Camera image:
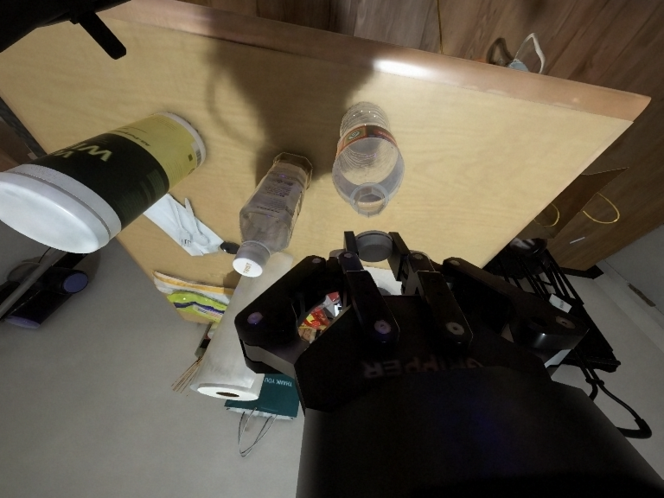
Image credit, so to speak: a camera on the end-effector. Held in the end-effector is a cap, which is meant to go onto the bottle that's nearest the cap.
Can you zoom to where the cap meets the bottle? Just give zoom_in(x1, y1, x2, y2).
zoom_in(300, 180, 410, 290)
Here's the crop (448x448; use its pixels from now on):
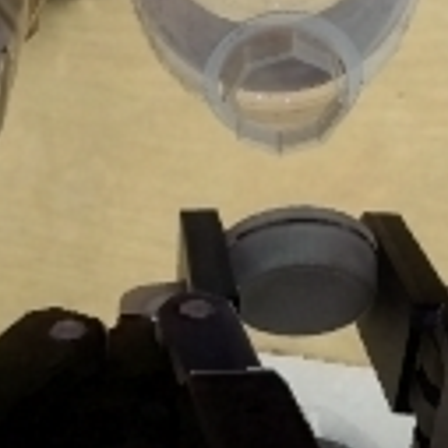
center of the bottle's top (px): (286, 106)
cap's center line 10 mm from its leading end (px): (298, 296)
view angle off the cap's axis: 52°
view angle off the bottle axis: 34°
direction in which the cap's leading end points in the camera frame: [0.02, -0.81, 0.59]
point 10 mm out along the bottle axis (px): (288, 137)
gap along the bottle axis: 24.3 mm
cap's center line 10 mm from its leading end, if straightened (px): (295, 290)

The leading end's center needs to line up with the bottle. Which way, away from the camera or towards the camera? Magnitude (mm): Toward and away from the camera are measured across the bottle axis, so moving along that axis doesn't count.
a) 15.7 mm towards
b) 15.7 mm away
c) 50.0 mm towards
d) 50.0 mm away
a

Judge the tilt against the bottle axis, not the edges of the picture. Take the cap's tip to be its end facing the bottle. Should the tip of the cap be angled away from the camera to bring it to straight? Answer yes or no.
yes
